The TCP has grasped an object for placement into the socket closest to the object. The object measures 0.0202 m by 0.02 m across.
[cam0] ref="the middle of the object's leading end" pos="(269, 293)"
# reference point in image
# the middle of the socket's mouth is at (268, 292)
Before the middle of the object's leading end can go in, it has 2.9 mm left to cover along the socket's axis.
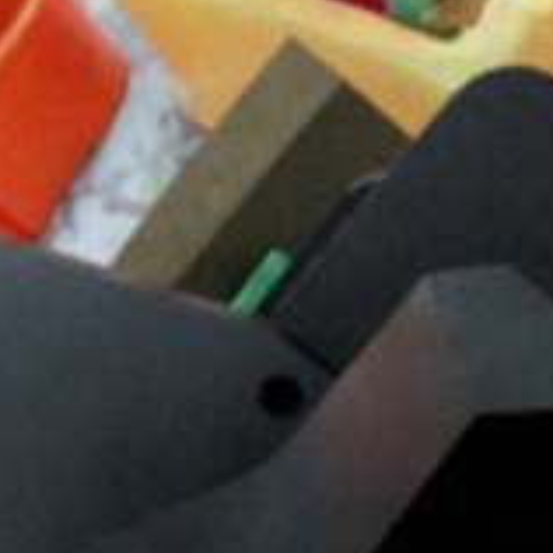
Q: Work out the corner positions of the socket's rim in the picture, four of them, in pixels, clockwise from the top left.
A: (271, 244), (322, 268), (266, 335), (211, 318)
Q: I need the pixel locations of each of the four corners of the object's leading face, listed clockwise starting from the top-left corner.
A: (272, 247), (319, 266), (266, 334), (216, 322)
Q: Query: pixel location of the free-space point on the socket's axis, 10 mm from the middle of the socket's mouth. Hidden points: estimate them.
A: (292, 321)
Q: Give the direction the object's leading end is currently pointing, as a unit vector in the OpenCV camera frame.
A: [-0.68, -0.66, 0.32]
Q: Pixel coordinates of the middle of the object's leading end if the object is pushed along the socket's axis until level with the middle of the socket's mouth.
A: (262, 285)
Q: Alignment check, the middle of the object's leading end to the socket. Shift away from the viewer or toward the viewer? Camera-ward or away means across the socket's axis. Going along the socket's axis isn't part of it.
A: away
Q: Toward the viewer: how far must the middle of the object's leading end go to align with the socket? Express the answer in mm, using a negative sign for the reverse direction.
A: -3.7
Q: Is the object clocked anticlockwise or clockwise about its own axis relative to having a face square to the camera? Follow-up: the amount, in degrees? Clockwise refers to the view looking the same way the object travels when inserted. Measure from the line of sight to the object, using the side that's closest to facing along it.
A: anticlockwise, 15°
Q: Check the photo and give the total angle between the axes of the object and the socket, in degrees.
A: 5°
